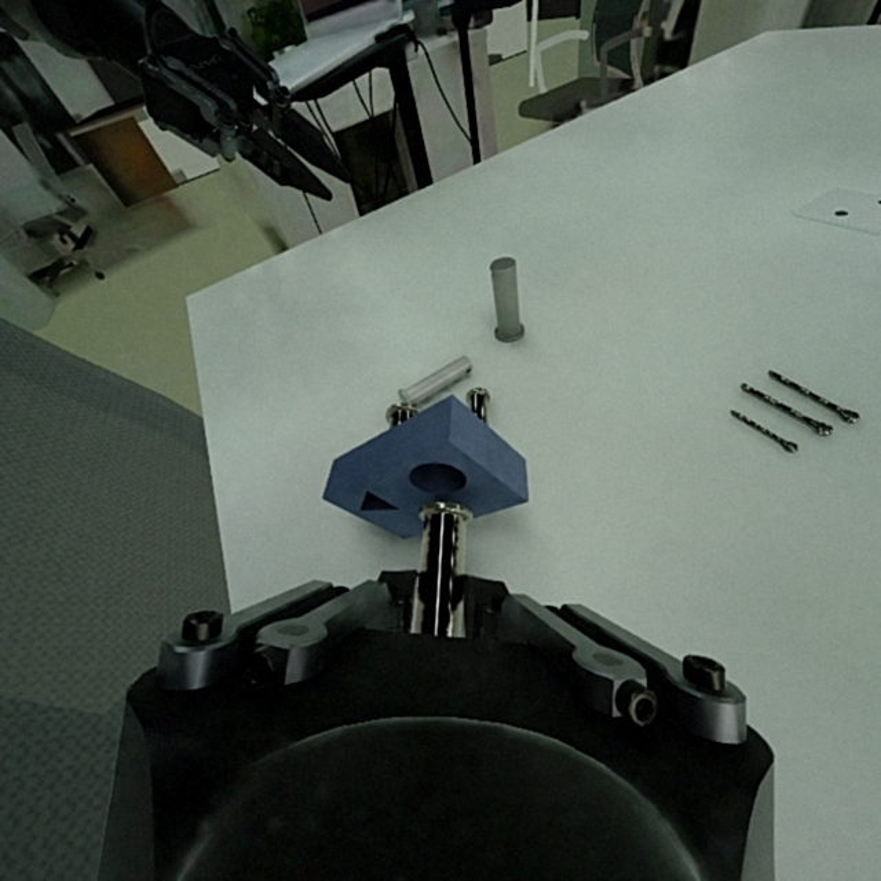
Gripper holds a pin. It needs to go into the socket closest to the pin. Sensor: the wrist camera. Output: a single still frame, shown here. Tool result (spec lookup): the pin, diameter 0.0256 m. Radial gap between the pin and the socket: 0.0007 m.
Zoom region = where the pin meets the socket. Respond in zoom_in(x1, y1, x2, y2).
zoom_in(340, 420, 610, 690)
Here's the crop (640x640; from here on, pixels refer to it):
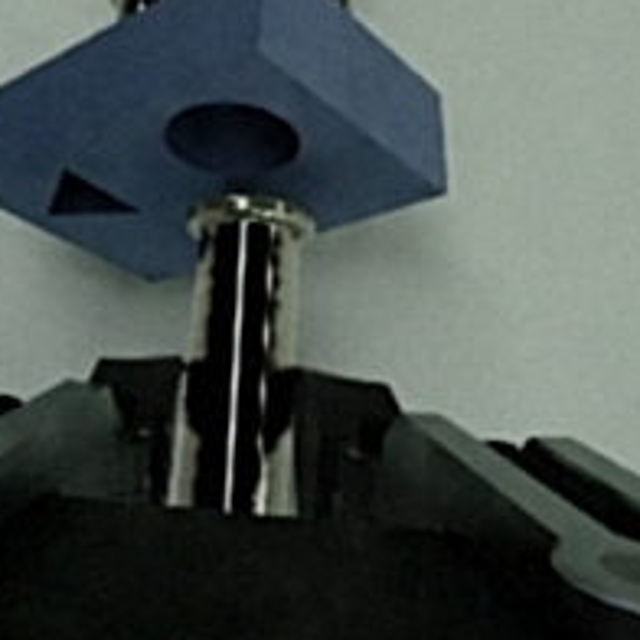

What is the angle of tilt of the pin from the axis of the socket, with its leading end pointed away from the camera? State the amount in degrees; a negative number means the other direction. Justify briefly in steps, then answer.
If it were straight, the pin would be seen about 63° from end-on
It's seen about 71° from end-on
Its rear end leans 71 - 63 = 8° farther from the camera, so its leading end points closer to the camera
=> -8

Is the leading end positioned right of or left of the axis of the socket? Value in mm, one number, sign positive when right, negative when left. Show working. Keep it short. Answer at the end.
Leading end at (251, 215), socket at (231, 141)
Gap along the axis ≈ 9.2 mm
Pushed straight in, it lands at (254, 175)
Its miss has a component of 26.0 px right
Scale that way ≈ 4.92 px/mm
Offset = 26.0 / 4.92 = 5.3 mm
=> 5.3

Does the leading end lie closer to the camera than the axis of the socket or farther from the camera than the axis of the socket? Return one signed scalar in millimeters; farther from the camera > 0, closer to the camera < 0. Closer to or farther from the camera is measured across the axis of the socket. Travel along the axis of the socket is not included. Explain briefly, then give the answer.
Leading end at (251, 215), socket at (231, 141)
Gap along the axis ≈ 9.2 mm
Pushed straight in, it lands at (254, 175)
Its miss has a component of 32.4 px farther from the camera
Scale that way ≈ 2.52 px/mm
Offset = 32.4 / 2.52 = 12.9 mm
=> 12.9
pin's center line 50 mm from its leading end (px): (231, 489)
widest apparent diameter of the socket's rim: 137 px
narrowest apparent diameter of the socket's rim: 72 px
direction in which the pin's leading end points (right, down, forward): [0.08, -0.87, 0.49]
